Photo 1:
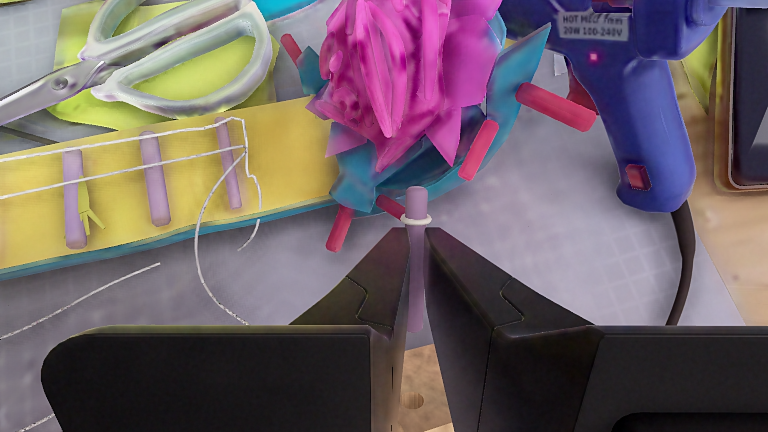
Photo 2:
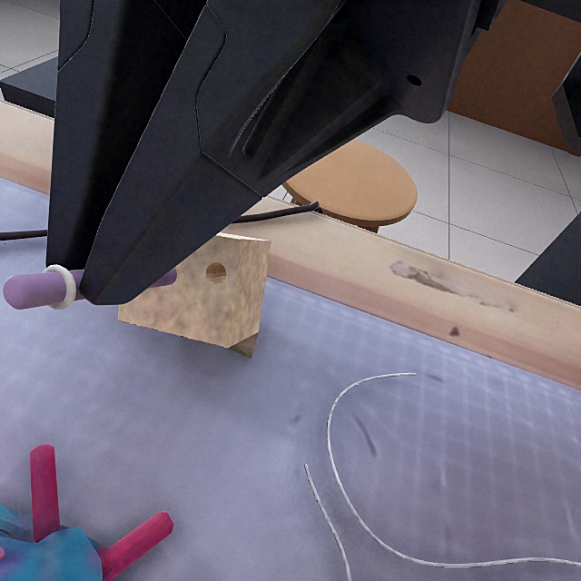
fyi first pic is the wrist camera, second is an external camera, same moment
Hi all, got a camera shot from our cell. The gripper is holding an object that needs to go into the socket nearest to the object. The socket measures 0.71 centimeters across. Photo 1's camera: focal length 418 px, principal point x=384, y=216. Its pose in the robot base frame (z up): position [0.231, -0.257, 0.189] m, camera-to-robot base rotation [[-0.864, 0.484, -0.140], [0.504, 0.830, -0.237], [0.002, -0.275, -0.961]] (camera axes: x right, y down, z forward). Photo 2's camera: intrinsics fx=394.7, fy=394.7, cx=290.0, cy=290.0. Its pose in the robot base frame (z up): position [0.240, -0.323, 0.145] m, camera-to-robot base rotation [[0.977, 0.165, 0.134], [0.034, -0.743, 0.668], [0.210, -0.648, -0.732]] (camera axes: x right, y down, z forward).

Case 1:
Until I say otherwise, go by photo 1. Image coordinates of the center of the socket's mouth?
x=412, y=400
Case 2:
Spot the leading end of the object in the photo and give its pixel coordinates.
x=412, y=329
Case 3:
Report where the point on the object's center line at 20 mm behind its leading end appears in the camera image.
x=414, y=262
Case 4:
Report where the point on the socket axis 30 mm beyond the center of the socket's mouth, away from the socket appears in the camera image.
x=412, y=313
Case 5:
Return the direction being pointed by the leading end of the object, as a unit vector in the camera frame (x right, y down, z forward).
[0.00, 0.96, 0.29]
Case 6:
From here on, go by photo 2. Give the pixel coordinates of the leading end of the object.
x=169, y=273
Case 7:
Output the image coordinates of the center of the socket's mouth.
x=215, y=273
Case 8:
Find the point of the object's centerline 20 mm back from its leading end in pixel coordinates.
x=109, y=281
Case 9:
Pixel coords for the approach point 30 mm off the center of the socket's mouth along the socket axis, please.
x=157, y=280
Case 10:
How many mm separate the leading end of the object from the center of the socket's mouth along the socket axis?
26 mm
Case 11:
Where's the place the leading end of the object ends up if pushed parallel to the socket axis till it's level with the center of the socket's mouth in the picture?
x=218, y=269
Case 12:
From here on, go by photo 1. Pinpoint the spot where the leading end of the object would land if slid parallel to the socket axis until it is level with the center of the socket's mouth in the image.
x=412, y=404
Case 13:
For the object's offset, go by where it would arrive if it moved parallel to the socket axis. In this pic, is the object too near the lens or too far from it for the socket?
Too near
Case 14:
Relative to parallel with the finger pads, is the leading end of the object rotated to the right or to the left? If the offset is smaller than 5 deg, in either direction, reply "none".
none
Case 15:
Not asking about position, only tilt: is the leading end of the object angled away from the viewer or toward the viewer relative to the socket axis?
toward
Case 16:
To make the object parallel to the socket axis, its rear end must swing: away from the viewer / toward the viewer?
toward
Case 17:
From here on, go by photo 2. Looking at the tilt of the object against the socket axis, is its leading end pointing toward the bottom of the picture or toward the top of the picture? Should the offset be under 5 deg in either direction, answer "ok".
ok
